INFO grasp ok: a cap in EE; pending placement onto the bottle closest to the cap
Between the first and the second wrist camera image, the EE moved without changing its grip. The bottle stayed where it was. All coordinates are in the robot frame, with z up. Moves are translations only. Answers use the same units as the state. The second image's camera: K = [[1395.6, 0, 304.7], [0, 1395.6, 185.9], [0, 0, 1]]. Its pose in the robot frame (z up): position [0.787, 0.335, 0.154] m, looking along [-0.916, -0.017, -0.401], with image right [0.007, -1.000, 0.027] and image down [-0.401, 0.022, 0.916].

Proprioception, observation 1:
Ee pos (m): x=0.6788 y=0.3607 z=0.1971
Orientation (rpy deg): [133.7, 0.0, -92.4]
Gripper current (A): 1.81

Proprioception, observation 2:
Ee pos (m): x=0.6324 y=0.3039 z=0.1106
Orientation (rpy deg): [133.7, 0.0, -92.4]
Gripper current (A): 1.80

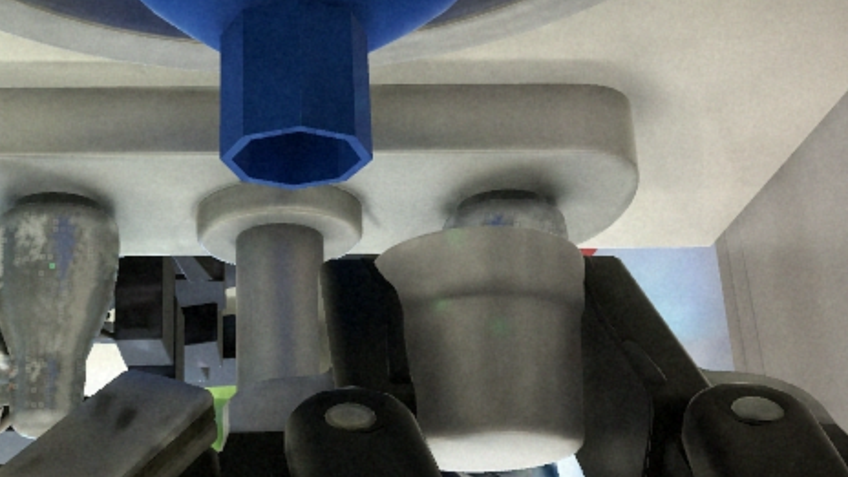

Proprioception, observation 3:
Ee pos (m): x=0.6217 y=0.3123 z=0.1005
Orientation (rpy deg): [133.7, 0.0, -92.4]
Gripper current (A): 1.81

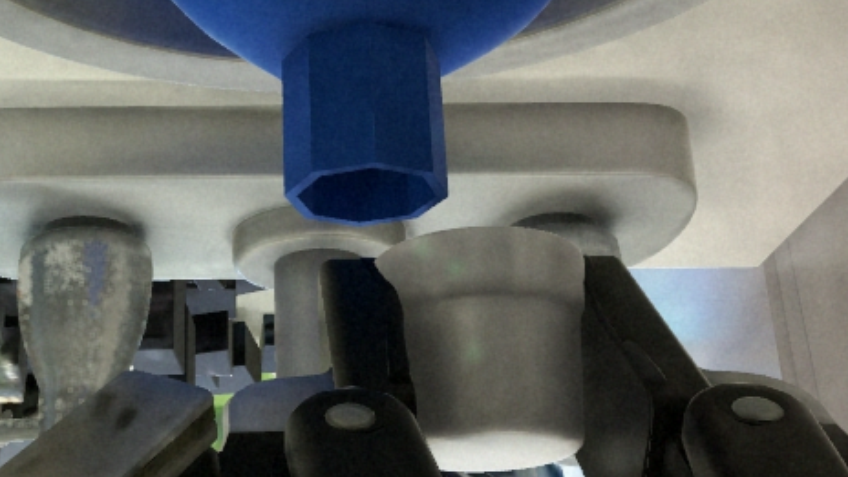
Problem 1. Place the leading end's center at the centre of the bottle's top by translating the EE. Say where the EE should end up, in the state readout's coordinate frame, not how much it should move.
x=0.6216 y=0.3251 z=0.0913
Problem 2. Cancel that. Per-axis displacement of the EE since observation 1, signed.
x=-0.0571 y=-0.0484 z=-0.0966
